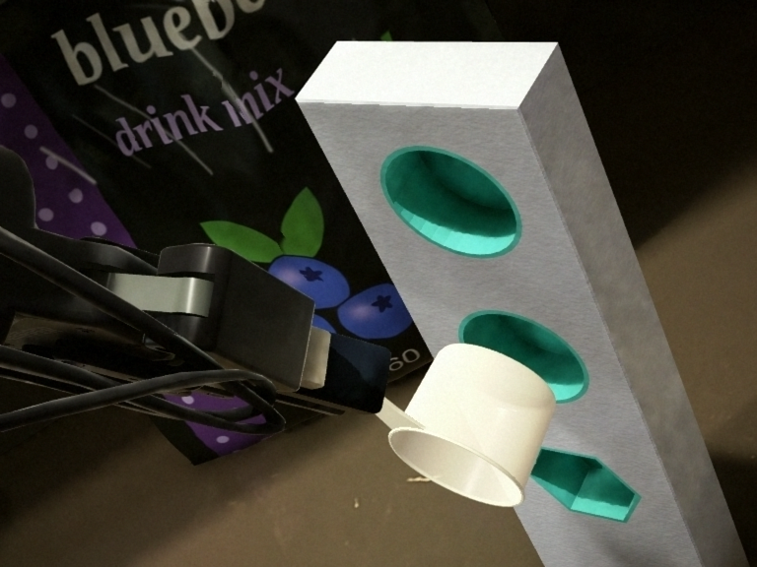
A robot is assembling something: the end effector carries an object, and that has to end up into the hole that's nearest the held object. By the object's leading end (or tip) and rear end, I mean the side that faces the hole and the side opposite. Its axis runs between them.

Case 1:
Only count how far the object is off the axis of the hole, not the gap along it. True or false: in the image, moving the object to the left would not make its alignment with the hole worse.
False
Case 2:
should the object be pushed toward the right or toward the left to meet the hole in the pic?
toward the right
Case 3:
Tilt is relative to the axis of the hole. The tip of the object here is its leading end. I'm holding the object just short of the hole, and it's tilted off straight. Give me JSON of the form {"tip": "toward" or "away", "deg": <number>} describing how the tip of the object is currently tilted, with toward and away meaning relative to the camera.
{"tip": "toward", "deg": 8.3}
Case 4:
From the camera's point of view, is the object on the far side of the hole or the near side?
The near side
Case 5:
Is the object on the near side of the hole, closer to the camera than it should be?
Yes
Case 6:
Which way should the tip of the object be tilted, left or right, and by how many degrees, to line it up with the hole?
Right, 2.8 degrees
